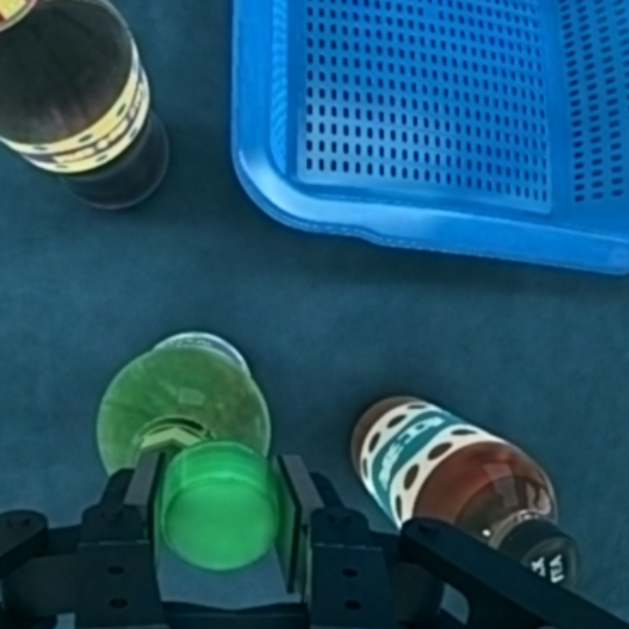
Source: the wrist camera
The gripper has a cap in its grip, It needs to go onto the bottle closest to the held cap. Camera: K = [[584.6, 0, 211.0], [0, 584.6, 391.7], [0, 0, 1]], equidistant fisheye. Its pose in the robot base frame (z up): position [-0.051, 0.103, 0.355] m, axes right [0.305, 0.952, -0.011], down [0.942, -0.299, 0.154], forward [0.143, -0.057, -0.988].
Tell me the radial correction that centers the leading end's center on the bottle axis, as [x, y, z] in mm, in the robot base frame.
[-4.4, -13.3, 0.0]

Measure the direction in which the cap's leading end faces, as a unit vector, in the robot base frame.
[-0.22, 0.06, -0.97]

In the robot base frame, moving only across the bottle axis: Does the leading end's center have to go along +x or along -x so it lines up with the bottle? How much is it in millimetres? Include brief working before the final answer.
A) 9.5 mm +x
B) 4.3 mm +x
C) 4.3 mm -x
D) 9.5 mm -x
Move right ≈ -13.9 mm, along [0.42, 0.91, 0.00]
Move to the far side ≈ 1.7 mm, along [0.91, -0.42, 0.00]
x: -13.9 × 0.42 + 1.7 × 0.91 = -4.3 mm
So: C

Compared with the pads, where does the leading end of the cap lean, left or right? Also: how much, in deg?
1° right

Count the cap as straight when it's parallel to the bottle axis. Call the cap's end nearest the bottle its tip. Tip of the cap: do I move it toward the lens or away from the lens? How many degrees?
Away from the lens, 13°

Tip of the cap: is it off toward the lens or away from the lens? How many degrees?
Toward the lens, 13°

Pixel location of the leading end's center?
(219, 487)

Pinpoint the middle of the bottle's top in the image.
(169, 481)

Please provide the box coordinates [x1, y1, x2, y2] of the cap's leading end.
[163, 437, 275, 533]

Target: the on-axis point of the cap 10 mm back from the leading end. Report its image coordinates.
(220, 508)

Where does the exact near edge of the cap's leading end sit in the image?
(227, 438)

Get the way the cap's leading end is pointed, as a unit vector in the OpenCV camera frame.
[0.00, -0.38, 0.93]

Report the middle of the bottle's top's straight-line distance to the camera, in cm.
16.5 cm

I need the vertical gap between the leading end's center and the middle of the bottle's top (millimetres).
4.9

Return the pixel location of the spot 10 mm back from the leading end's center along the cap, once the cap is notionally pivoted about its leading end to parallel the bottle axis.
(220, 500)

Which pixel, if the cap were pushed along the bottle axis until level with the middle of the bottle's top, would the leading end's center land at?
(219, 482)

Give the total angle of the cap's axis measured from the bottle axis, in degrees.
13
